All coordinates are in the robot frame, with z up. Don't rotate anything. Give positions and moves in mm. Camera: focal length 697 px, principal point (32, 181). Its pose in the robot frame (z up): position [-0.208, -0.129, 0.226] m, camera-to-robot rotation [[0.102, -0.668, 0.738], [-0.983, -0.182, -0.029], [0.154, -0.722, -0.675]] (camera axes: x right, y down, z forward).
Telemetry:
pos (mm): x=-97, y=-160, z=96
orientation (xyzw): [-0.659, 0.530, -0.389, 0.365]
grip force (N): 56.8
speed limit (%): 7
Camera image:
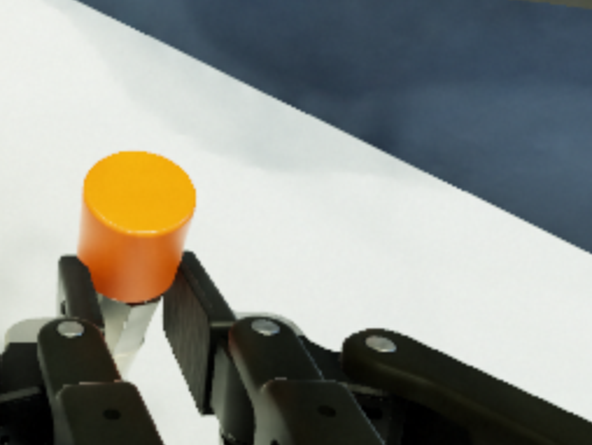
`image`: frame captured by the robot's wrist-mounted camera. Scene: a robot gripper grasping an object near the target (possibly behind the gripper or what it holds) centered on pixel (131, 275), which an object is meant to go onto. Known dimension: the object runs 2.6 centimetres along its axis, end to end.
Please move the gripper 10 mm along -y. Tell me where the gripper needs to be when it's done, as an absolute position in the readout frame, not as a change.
x=-97, y=-170, z=96
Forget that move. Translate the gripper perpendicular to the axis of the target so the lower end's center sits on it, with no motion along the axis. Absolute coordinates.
x=-97, y=-162, z=96
